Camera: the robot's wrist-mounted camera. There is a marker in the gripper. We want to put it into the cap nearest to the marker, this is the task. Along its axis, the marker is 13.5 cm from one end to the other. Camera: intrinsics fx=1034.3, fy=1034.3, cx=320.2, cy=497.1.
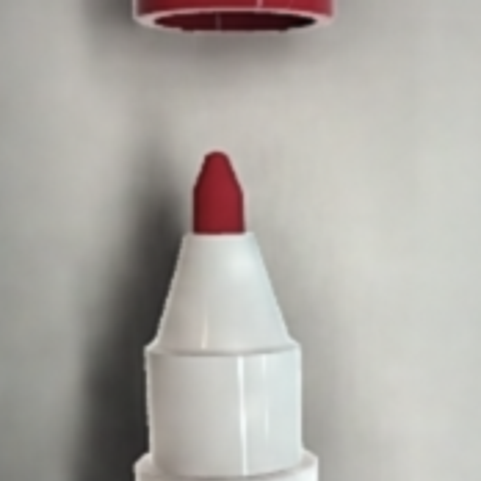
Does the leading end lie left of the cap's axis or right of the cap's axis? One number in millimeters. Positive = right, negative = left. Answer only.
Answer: -1.7
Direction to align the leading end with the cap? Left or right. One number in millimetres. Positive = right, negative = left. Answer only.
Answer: 1.7
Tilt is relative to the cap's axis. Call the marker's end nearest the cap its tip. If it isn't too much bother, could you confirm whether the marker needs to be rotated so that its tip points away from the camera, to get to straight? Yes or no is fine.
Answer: No
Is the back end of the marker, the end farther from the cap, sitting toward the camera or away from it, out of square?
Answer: Toward the camera
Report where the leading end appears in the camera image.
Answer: (216, 150)
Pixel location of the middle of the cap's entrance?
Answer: (235, 21)
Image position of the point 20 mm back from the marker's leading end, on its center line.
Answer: (225, 415)
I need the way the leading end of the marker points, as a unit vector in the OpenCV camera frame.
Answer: [-0.01, -0.96, -0.27]
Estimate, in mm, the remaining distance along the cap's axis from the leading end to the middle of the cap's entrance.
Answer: 9.2 mm
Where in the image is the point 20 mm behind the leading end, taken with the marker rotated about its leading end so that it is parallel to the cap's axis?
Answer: (225, 413)
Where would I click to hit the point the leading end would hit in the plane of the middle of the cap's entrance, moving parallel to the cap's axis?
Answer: (211, 15)
